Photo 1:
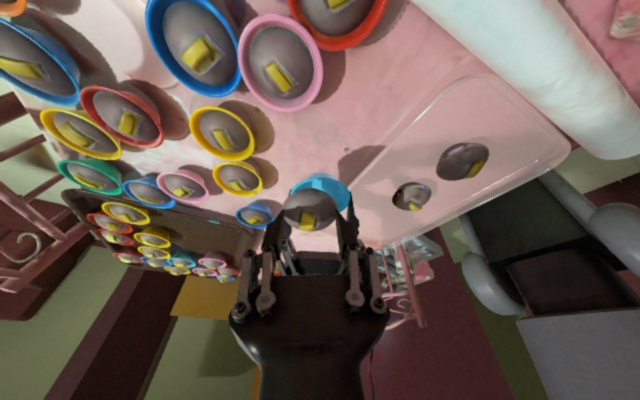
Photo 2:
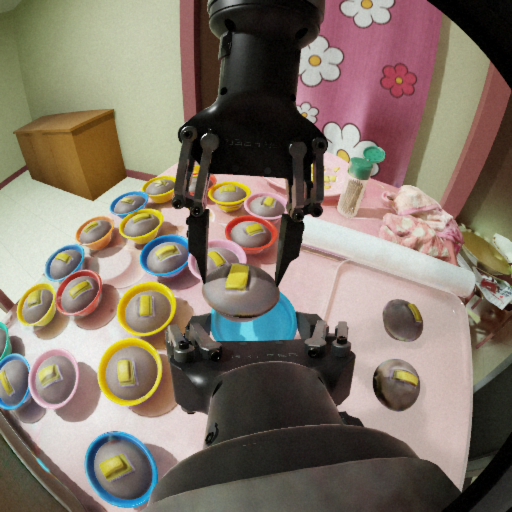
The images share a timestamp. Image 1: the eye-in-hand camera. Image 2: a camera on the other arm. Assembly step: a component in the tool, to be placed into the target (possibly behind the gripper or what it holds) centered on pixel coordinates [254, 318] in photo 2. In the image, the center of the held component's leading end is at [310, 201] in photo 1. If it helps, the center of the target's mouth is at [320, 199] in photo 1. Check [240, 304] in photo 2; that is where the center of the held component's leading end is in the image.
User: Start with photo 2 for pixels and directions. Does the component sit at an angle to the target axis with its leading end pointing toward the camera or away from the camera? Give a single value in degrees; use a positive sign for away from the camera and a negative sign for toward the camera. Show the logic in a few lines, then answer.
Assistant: If it were straight, the component would be seen about 33° from end-on
It's seen about 46° from end-on
Its back end leans 46 - 33 = 13° away from the camera, so its leading end points toward the camera
Answer: -13
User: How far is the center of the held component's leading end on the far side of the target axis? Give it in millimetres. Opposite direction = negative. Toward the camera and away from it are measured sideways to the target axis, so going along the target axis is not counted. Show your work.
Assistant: Photo 2: leading end at [240, 304], target at [254, 318]
Photo 1: leading end at [310, 201], target at [320, 199]
Let g be the gap along the axis, d the offset away from photo 2's camera, and s the offset to the right in photo 2
s ≈ -12.2 mm
In photo 2 it looks 10.2 mm out along the axis: 0.5 g + 0.86 d + 0.05 s = 10.2
In photo 1 it looks 2.5 mm out along the axis: 0.78 g - 0.62 d + 0.04 s = 2.5
Solving: g = 9.5 mm, d = 7.1 mm
Answer: 7.1
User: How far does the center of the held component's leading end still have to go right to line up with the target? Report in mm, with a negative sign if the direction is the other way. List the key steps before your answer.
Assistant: Leading end at [240, 304], target at [254, 318]
Gap along the axis ≈ 9.3 mm
Pushed straight in, it lands at [240, 310]
Its miss has a component of 14.1 px left
Scale that way ≈ 1.16 px/mm
Offset = 14.1 / 1.16 = 12.2 mm
Answer: 12.2
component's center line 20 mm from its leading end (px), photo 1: [310, 212]
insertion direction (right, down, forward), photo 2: [-0.04, 0.69, 0.72]
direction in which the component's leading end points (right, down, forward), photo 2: [-0.09, 0.83, 0.55]
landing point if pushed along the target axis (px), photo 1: [310, 195]
